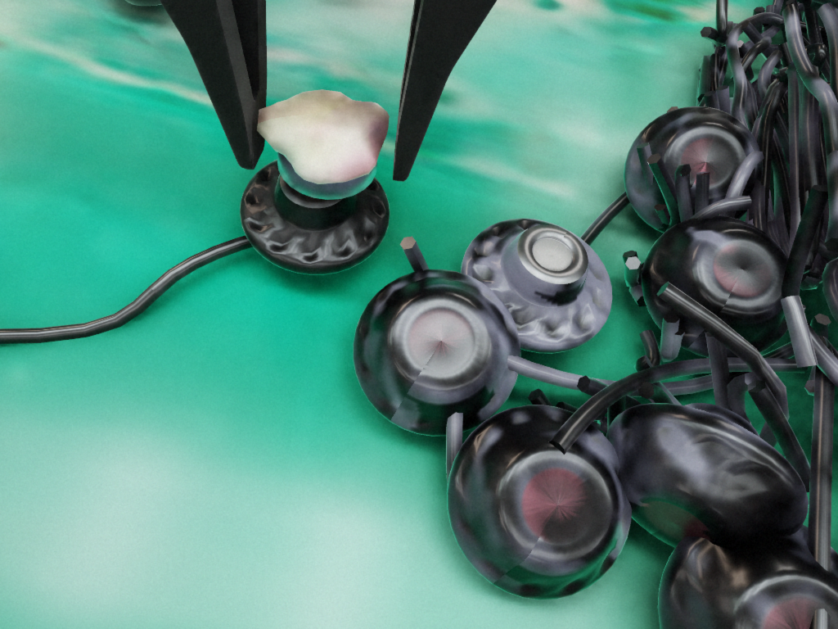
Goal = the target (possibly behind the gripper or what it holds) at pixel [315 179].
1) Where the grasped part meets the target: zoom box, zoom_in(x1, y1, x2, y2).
zoom_in(260, 70, 440, 250)
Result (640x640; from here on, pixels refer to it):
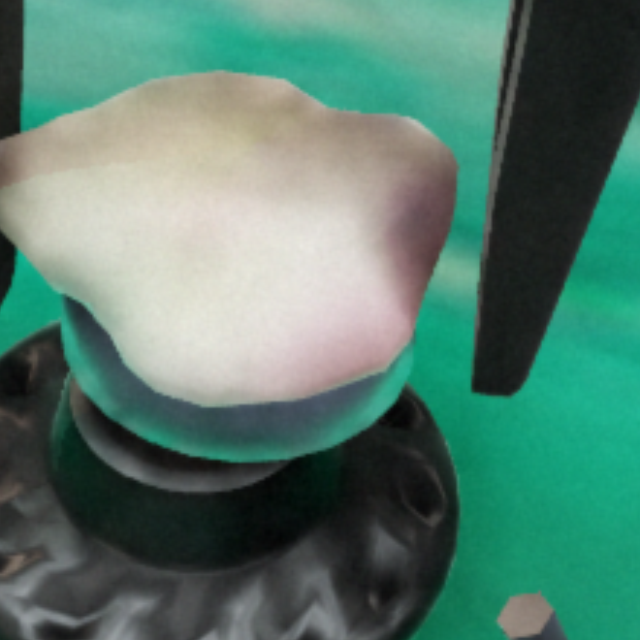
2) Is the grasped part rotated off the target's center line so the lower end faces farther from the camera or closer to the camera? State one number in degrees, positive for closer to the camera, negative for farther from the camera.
3
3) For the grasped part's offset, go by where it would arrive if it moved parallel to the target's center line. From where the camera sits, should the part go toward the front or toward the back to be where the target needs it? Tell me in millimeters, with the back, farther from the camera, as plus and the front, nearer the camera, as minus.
-1.6 mm
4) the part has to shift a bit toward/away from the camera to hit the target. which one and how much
toward, 1.6 mm
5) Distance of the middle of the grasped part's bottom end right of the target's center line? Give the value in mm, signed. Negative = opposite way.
3.2
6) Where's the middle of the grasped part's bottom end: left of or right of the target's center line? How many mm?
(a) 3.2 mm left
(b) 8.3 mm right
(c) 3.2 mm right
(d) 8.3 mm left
c
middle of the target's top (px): (195, 389)
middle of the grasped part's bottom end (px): (240, 331)
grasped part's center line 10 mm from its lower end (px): (241, 220)
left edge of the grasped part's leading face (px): (60, 325)
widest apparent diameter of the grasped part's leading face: 355 px
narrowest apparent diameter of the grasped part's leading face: 249 px
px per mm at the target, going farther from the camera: 10.6
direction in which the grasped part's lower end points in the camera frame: [-0.14, 0.53, 0.84]
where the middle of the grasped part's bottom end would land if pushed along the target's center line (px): (240, 373)
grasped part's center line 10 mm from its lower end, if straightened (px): (239, 226)
